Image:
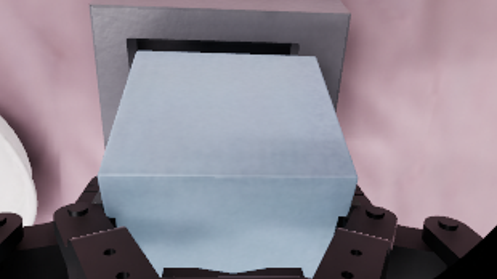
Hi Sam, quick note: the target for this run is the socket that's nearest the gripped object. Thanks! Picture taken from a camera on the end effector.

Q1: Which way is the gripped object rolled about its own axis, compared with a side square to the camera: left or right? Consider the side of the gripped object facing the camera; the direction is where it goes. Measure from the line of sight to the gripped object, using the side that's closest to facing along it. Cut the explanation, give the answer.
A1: right
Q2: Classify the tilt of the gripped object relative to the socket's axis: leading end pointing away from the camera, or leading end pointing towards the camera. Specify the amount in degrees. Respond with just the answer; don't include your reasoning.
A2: towards, 7°
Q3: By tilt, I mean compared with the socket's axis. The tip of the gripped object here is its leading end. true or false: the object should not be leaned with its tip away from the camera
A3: false
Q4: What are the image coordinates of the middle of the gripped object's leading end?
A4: (224, 124)
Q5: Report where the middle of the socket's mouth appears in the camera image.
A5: (212, 117)
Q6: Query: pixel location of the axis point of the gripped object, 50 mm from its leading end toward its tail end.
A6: (225, 213)
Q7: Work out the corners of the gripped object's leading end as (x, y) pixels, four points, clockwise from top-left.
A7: (136, 49), (316, 55), (294, 184), (147, 182)
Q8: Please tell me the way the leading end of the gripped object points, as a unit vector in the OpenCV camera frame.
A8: [-0.06, -0.56, 0.83]
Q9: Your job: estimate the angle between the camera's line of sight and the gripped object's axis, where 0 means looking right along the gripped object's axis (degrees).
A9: 38°
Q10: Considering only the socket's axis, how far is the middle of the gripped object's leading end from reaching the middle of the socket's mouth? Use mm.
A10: 6 mm
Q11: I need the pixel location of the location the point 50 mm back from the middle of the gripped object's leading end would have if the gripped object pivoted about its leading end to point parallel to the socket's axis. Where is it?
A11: (224, 199)
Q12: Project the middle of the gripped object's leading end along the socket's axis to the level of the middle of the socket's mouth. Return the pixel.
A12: (224, 117)
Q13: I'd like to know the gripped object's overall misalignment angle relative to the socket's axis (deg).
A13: 7°
